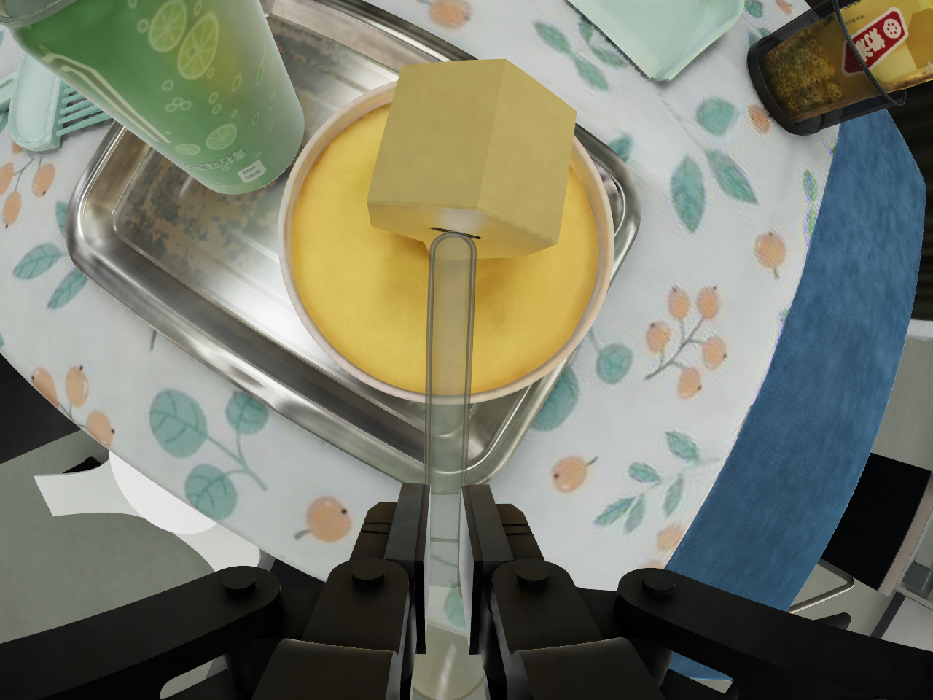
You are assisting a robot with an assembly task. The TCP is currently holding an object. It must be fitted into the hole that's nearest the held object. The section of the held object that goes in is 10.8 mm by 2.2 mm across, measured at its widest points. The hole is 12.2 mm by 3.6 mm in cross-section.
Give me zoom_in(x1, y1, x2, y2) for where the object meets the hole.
zoom_in(380, 210, 580, 410)
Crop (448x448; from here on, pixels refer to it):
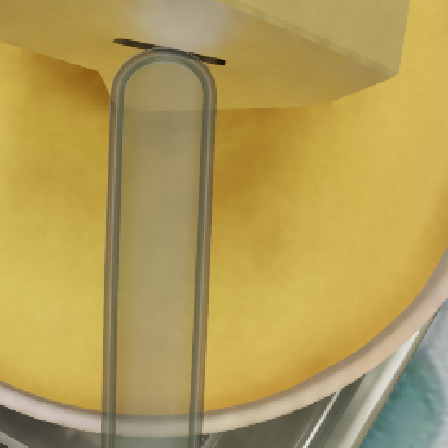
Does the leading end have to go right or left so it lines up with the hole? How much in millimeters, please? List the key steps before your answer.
Leading end at [165, 48], hole at [170, 51]
Gap along the axis ≈ 0.3 mm
Pushed straight in, it lands at [165, 45]
Its miss has a component of 5.8 px left
Scale that way ≈ 9.67 px/mm
Offset = 5.8 / 9.67 = 0.6 mm
So: 0.6 mm right
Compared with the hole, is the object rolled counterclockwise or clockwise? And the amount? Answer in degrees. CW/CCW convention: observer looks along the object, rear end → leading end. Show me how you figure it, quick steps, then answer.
Across its leading end, its midline runs from [127, 47] to [203, 49]
Matched to the hole, that would run from [127, 45] to [202, 51]
So it's rolled about 13° counterclockwise
So: 13 degrees counterclockwise
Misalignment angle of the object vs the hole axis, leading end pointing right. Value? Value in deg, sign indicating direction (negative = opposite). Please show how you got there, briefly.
Leading end at [165, 48]
30 mm back along its center line: [155, 343]
If it were straight, that would be at [111, 338]
The difference has a component of 43.5 px right
At about 9.91 px/mm, that's 43.5 / 9.91 = 4.4 mm
Its rear end leans asin(4.4 / 30) = 8° that way, so its leading end points left
So: -8
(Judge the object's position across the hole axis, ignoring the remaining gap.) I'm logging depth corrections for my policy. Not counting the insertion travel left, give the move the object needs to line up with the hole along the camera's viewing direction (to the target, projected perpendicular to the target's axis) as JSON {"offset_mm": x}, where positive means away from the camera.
{"offset_mm": 2.5}
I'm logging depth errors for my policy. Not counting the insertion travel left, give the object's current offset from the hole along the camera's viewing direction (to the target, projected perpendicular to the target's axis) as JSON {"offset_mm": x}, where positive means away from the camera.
{"offset_mm": -2.5}
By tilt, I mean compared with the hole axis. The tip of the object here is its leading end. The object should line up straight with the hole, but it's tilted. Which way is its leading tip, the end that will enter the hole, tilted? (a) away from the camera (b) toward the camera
a
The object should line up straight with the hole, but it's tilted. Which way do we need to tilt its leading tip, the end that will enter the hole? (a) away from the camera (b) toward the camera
b
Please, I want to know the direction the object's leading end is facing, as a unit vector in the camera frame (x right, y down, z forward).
[0.03, -1.00, -0.03]
